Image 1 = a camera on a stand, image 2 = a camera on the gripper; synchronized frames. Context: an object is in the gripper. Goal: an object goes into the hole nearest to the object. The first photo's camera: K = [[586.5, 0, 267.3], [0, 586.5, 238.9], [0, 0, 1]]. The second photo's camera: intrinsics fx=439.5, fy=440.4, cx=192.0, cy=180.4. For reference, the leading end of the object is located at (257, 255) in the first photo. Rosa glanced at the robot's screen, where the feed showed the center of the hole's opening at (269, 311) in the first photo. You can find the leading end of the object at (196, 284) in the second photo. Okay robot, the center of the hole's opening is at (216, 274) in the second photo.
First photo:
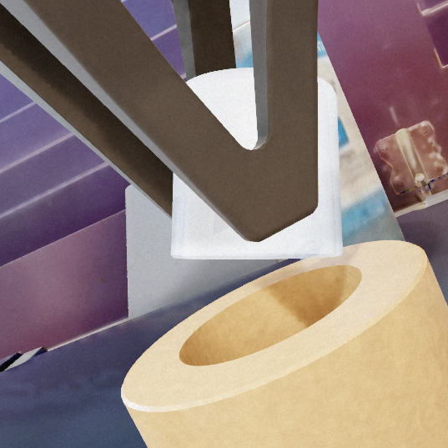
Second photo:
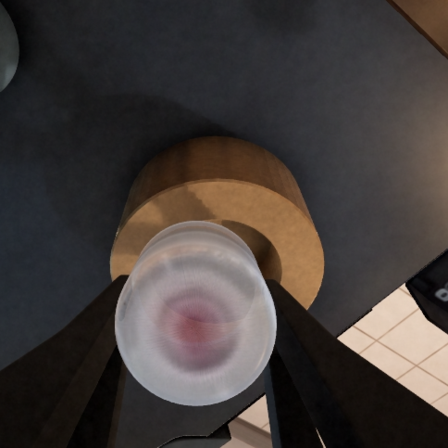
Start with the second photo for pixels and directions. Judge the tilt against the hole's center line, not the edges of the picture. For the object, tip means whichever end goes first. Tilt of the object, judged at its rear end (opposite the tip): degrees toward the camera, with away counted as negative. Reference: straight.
25.7°
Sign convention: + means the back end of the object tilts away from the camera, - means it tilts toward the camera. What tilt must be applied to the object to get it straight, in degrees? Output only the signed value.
+25.7
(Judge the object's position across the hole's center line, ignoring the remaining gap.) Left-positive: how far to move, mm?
-5.7 mm
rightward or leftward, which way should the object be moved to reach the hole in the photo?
rightward
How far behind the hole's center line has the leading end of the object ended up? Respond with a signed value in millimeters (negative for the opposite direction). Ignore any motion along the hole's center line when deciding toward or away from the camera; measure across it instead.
-4.7
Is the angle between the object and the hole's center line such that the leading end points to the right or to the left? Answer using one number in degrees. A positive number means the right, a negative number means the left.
-0.9
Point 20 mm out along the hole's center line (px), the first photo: (226, 220)
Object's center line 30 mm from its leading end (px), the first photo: (255, 111)
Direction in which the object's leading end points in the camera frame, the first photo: [0.01, 1.00, 0.01]
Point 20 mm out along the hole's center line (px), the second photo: (218, 324)
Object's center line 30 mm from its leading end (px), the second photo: (195, 322)
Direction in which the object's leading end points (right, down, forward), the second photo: [0.02, -0.03, 1.00]
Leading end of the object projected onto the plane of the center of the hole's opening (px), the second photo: (197, 262)
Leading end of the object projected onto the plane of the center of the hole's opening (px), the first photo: (276, 297)
